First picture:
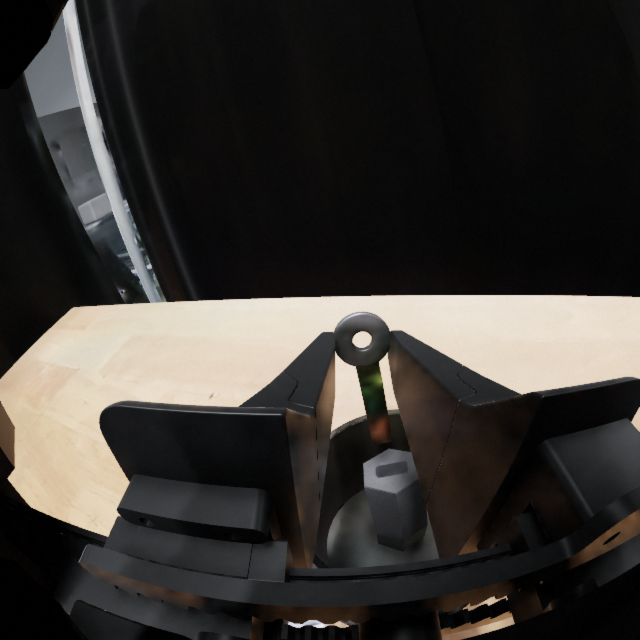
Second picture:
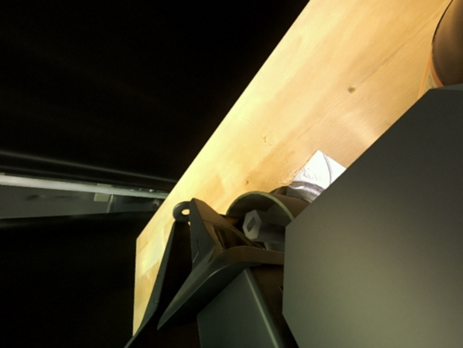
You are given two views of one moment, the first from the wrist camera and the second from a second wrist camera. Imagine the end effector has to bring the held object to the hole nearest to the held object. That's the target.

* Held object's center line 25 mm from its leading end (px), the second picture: [211, 216]
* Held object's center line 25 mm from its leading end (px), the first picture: [372, 392]
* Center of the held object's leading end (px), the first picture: [382, 443]
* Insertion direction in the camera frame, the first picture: [0.25, 0.93, 0.29]
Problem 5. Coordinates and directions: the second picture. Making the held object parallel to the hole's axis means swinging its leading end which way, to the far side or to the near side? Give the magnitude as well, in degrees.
1° to the near side
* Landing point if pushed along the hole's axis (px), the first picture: [387, 466]
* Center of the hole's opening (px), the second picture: [251, 224]
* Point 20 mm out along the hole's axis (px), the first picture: [385, 433]
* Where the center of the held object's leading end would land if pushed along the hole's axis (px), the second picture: [249, 223]
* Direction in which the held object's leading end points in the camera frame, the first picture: [0.24, 0.92, 0.30]
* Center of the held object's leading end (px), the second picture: [237, 221]
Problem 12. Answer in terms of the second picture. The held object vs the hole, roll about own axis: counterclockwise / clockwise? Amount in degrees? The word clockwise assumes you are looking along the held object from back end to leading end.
4° counterclockwise
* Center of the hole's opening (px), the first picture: [391, 469]
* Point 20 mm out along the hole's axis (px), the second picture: [232, 221]
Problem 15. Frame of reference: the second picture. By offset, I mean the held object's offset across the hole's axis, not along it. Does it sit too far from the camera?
Yes.
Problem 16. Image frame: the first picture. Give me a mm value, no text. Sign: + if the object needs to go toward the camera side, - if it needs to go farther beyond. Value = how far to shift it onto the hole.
2.6
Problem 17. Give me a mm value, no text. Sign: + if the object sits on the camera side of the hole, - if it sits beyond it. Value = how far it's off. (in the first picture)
-2.6
